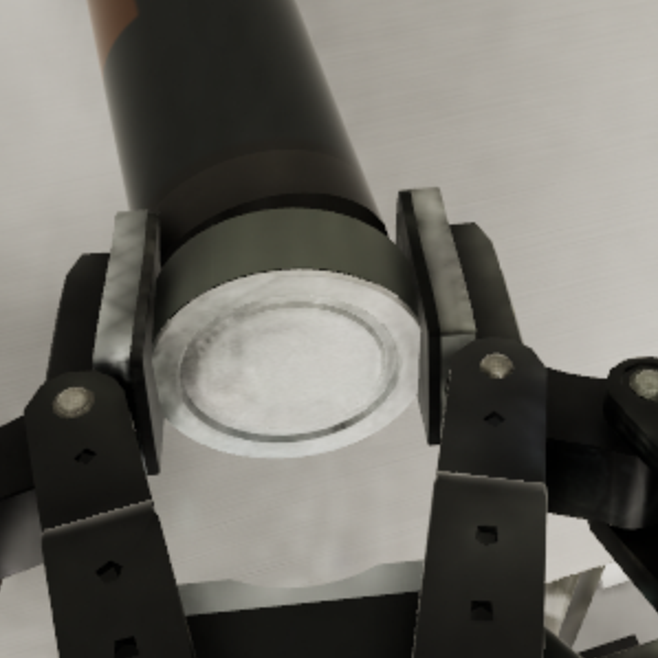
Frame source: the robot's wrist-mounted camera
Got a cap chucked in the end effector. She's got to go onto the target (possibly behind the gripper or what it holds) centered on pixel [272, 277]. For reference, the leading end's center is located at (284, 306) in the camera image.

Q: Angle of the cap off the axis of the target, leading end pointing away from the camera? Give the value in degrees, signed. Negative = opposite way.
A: 9
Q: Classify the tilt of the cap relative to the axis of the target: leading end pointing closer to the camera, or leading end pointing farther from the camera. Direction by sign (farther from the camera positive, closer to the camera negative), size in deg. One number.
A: 9
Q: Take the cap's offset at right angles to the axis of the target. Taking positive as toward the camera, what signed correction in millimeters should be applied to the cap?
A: -6.3 mm
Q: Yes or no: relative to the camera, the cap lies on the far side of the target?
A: No
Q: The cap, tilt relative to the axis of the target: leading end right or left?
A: Right
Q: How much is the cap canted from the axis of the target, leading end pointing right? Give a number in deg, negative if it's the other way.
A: 9
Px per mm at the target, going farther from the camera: 3.6
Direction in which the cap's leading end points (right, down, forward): [-0.12, -0.62, 0.77]
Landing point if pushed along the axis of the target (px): (269, 253)
